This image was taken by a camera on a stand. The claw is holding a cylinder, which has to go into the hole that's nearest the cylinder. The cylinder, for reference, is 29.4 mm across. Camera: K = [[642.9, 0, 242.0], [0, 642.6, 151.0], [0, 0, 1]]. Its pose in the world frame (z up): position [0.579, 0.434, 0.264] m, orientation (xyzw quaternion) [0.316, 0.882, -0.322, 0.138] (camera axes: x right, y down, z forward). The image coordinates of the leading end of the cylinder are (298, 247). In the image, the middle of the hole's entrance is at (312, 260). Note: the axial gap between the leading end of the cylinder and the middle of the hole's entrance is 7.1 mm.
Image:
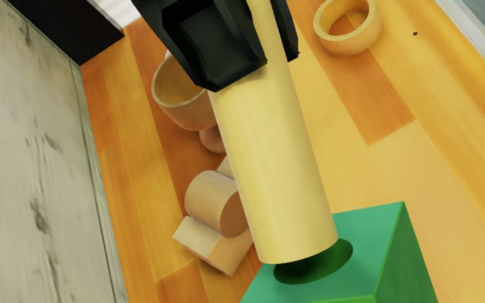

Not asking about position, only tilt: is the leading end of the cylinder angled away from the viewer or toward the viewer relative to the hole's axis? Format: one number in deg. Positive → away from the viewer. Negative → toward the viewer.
-8.7

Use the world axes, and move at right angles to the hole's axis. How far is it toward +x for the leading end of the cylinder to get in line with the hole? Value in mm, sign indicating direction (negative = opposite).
-3

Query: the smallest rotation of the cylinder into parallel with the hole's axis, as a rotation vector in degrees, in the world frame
[-8, 6, 1]

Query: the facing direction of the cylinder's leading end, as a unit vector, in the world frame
[0.40, 0.62, -0.68]

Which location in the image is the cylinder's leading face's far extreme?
(294, 237)

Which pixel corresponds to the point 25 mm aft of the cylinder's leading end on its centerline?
(278, 181)

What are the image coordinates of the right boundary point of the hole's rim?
(351, 244)

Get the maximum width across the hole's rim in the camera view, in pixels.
84

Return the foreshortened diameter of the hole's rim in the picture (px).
38

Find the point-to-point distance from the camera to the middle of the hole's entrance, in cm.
23.7 cm

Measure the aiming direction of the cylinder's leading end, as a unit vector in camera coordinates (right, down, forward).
[0.29, 0.95, 0.12]

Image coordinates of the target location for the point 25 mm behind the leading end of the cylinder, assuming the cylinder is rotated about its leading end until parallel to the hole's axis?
(274, 186)

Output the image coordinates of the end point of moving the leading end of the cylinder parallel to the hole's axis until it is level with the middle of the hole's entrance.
(305, 264)
